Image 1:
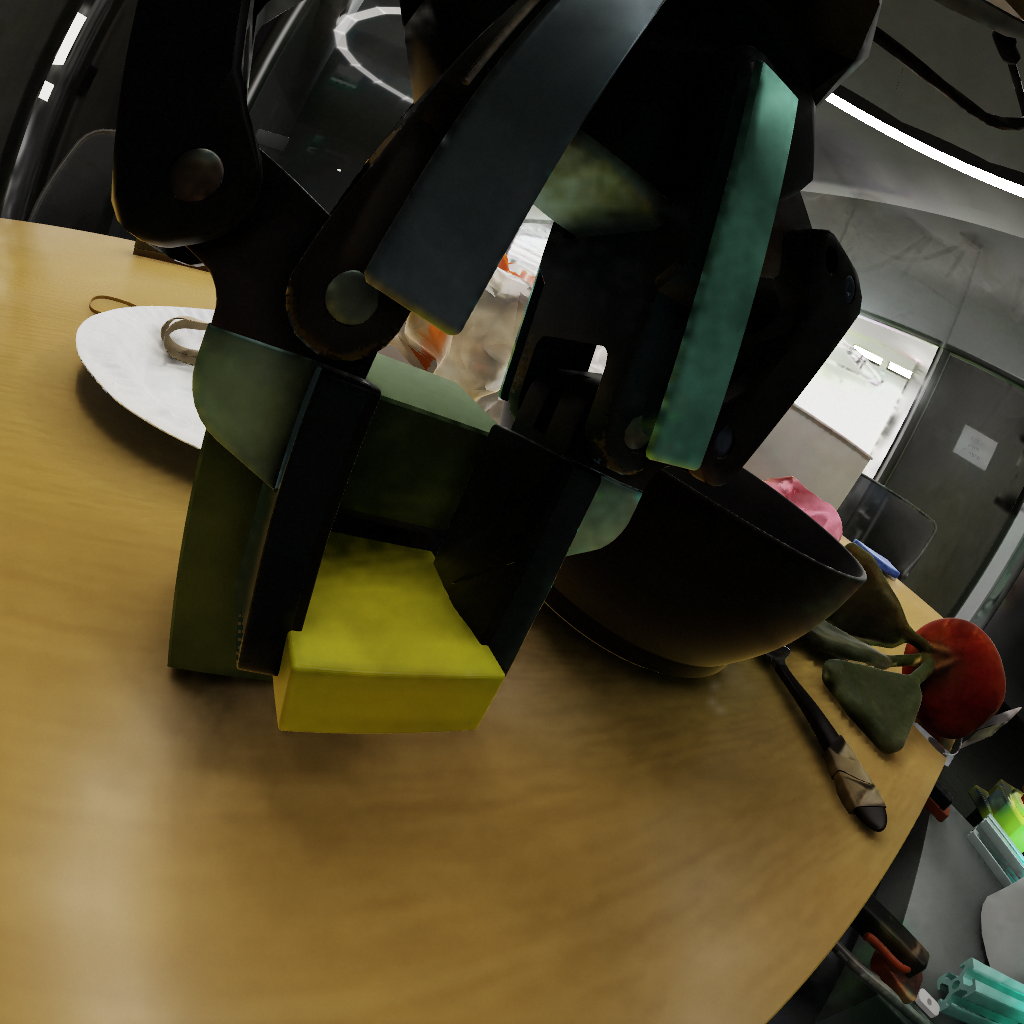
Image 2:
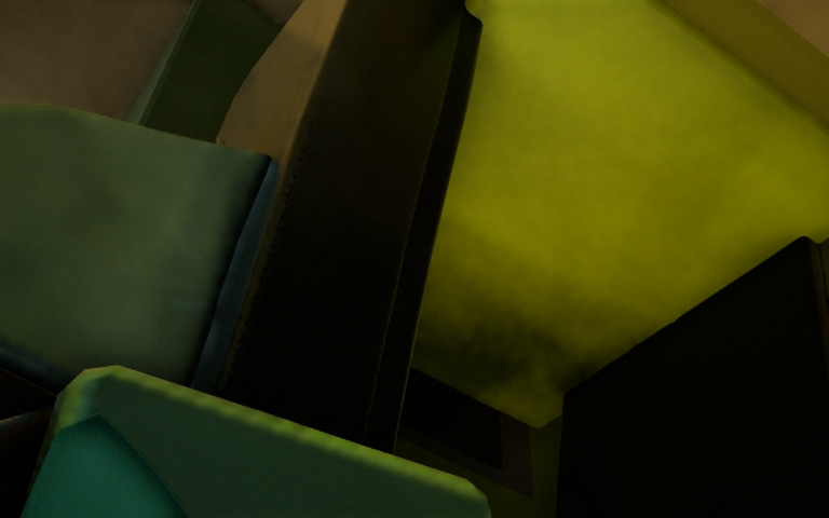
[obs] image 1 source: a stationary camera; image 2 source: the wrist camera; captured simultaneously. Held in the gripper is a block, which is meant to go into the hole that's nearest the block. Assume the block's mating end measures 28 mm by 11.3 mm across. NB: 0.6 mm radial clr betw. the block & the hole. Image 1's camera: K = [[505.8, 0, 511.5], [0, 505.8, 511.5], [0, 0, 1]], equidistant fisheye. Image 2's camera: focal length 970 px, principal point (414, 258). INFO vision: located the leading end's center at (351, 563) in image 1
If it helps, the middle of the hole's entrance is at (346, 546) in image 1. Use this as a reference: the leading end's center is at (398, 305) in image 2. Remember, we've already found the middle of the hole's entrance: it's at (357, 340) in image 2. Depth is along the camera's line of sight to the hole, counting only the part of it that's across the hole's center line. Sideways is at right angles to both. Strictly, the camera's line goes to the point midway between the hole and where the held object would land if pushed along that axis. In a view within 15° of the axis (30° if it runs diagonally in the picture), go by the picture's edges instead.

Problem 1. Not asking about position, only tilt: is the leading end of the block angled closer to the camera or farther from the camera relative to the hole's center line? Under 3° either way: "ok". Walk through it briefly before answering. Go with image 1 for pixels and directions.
Leading end at (351, 563)
30 mm back along its center line: (392, 691)
If it were straight, that would be at (391, 701)
The difference has a component of 9.2 px closer to the camera
At about 4.55 px/mm, that's 9.2 / 4.55 = 2.0 mm
Its tail end leans asin(2.0 / 30) = 4° that way, so its leading end points farther from the camera
Final answer: Farther

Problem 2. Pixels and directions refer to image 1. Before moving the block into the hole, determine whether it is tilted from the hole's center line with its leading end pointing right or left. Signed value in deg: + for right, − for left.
-1

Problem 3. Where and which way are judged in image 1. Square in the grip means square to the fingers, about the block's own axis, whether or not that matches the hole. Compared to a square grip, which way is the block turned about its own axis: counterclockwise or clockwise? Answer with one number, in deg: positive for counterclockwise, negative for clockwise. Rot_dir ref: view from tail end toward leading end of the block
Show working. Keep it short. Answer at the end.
Across its leading end, its midline runs from (273, 548) to (422, 575)
Square in the fingers, that would run from (273, 545) to (421, 578)
So it's rolled about 3° counterclockwise
Final answer: +3

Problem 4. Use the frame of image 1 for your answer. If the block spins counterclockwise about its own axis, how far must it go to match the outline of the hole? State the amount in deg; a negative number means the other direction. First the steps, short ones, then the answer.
Across its leading end, its midline runs from (273, 548) to (422, 575)
Matched to the hole, that would run from (273, 547) to (422, 576)
So it's rolled about 1° counterclockwise
Final answer: -1

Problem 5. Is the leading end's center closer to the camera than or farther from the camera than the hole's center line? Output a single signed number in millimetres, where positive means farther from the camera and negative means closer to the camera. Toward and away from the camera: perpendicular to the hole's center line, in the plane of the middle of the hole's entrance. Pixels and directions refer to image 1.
-0.4

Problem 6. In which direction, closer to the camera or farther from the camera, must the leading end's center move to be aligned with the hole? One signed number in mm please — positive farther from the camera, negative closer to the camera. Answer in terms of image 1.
+0.4
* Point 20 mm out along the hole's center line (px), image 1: (367, 623)
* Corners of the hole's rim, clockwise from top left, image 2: (212, 206), (498, 359), (502, 472), (177, 315)
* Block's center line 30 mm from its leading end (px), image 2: (691, 40)
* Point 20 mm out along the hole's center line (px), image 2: (515, 179)
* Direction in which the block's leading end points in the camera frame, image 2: [-0.59, 0.55, 0.59]
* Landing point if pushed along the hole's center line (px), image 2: (359, 344)
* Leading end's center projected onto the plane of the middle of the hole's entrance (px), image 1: (346, 545)
